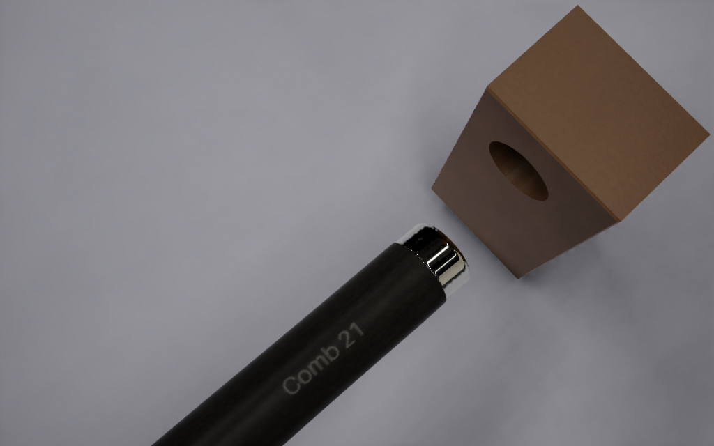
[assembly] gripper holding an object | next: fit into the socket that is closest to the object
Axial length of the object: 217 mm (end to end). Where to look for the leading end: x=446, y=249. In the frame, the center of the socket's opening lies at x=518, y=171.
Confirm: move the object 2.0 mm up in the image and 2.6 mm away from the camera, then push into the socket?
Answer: Not yet. That move goes the wrong way. Swing the object's rear end 2 degrees down in the image and 7 degrees away from the camera, pivoting on its leading end. Shift the object 2.0 mm up in the image and 2.6 mm toward the camera. Then push it straight in.
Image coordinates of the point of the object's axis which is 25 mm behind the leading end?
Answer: x=370, y=314
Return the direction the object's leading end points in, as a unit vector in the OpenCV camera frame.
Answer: [0.75, -0.61, 0.28]
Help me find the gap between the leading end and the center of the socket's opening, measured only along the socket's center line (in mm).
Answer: 25.9
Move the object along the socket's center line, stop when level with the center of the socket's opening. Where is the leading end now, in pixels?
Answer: x=521, y=179
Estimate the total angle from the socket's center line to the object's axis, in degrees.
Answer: 7
